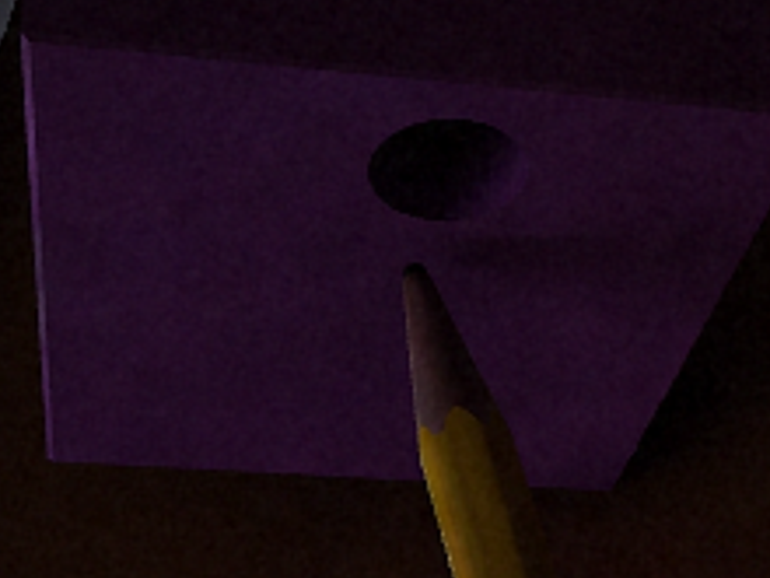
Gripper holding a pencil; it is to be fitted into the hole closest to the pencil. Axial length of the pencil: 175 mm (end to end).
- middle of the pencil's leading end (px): (412, 265)
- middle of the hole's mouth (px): (448, 172)
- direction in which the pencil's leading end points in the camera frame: [-0.24, -0.87, 0.43]
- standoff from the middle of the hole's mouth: 2 mm
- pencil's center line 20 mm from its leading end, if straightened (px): (418, 492)
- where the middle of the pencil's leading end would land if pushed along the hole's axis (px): (412, 246)

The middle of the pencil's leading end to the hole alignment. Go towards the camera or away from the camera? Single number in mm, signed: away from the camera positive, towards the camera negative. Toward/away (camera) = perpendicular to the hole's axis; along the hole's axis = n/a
-10

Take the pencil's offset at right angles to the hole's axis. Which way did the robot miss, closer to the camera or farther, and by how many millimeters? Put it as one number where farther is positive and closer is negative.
+10 mm

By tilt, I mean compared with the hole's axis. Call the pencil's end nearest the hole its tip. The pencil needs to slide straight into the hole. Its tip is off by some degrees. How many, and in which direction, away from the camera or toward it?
3 degrees, away from the camera.

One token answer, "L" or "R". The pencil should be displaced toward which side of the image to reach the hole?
R

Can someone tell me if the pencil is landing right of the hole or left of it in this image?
It's landing left of it.

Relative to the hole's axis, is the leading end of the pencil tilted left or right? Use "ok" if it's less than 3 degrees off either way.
left
